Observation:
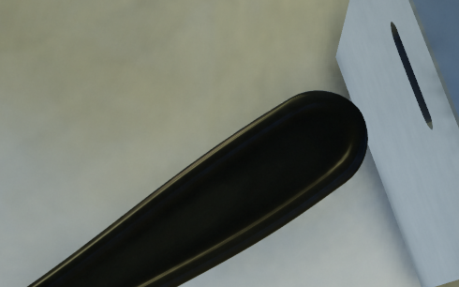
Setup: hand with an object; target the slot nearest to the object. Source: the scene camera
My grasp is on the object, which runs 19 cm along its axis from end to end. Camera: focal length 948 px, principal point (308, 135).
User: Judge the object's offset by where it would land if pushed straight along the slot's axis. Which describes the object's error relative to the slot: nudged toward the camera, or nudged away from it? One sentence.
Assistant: It's nudged away from the camera.
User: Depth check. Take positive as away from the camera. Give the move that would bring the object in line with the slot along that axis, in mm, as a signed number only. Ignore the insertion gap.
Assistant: -3
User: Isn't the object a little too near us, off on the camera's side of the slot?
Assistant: No
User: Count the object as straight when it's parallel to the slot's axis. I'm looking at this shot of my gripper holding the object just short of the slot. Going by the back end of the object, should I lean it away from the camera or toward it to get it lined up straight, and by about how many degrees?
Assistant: Toward the camera, 2°
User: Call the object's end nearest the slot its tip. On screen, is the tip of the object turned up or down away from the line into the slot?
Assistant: up
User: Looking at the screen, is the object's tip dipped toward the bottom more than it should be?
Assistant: No
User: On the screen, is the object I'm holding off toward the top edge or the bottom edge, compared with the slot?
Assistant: bottom
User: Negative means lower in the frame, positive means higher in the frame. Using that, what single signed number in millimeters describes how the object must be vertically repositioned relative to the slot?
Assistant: +3 mm
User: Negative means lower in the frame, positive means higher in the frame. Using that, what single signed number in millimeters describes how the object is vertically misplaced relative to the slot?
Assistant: -3 mm
